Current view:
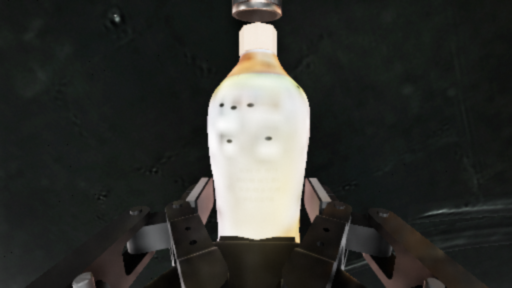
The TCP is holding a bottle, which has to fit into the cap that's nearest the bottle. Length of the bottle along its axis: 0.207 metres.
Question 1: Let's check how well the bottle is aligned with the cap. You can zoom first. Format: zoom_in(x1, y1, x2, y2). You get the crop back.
zoom_in(150, 0, 360, 210)
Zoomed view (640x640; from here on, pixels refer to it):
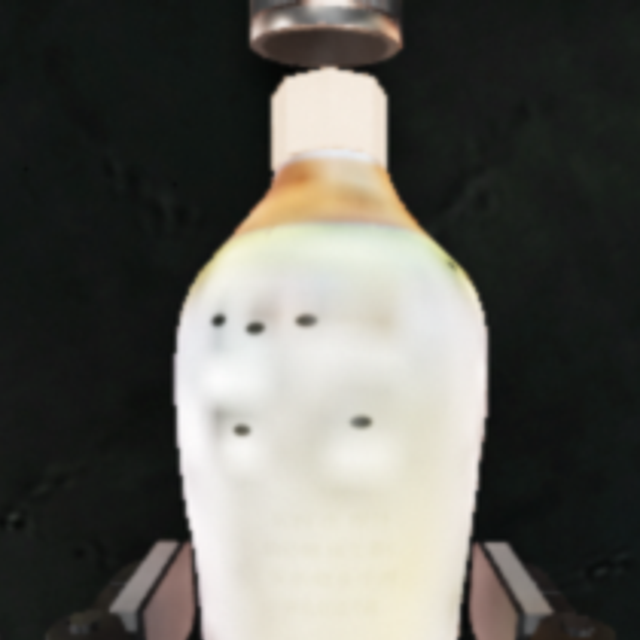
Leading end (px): (329, 97)
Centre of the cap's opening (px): (325, 47)
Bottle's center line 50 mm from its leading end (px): (330, 326)
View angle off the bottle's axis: 65 degrees
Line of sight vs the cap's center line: 76 degrees
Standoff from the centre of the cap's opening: 0.8 cm
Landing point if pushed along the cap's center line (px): (330, 54)
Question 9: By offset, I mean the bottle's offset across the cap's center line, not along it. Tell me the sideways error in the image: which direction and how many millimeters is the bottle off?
Right, 1 mm
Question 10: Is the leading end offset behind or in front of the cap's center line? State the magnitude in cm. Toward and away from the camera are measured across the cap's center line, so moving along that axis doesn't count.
Unclear from this view: probably between 0.2 cm in front and 0.8 cm behind. I'd look again from closer, or from another side.
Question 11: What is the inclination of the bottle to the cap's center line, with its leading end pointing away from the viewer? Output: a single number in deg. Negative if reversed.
14
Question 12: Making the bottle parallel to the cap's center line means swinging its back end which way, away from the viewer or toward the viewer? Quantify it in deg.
Away, 14 degrees
